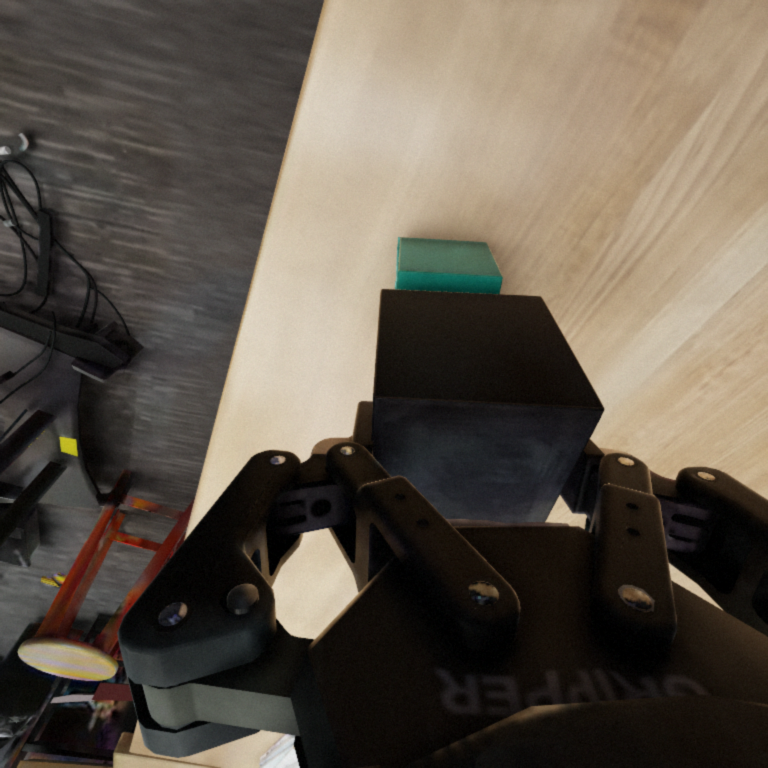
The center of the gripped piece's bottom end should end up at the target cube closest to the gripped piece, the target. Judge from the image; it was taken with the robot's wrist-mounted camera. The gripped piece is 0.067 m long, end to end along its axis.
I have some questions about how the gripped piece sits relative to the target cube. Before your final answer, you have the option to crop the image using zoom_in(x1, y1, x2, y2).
zoom_in(260, 210, 630, 580)
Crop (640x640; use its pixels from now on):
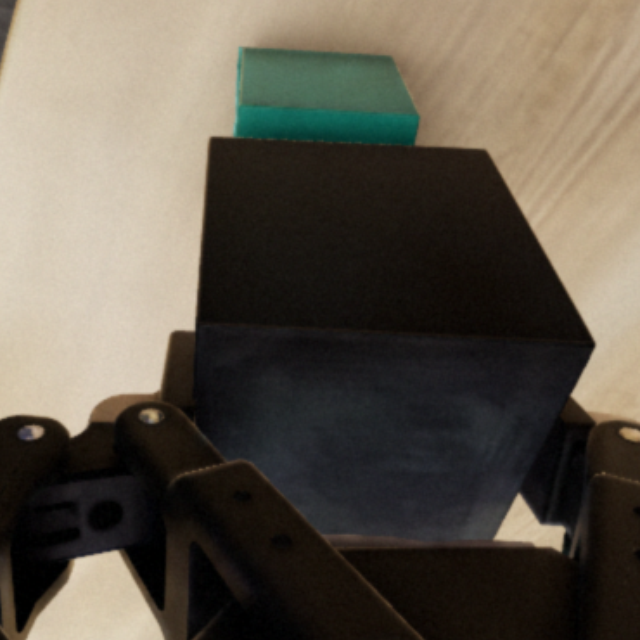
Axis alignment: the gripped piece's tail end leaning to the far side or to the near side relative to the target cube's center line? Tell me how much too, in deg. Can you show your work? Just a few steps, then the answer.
If it were straight, the gripped piece would be seen about 33° from end-on
It's seen about 37° from end-on
Its tail end leans 37 - 33 = 4° to the far side, so its leading end points to the near side
Answer: 4 deg to the far side
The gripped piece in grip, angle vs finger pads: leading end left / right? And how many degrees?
0 deg
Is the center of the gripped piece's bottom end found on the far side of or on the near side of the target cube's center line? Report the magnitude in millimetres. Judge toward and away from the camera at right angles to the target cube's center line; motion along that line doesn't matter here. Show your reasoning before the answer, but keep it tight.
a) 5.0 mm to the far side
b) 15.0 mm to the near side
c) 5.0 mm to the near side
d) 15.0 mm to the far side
Leading end at (327, 254), target cube at (317, 194)
Gap along the axis ≈ 5.8 mm
Pushed straight on, it lands at (326, 242)
Its miss has a component of 49.2 px to the far side
Scale that way ≈ 3.27 px/mm
Offset = 49.2 / 3.27 = 15.0 mm
Answer: d
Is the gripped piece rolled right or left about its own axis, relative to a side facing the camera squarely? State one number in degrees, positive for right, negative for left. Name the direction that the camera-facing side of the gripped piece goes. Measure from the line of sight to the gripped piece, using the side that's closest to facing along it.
15
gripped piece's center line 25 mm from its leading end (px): (338, 316)
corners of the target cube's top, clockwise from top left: (237, 103), (423, 114), (387, 272), (227, 262)
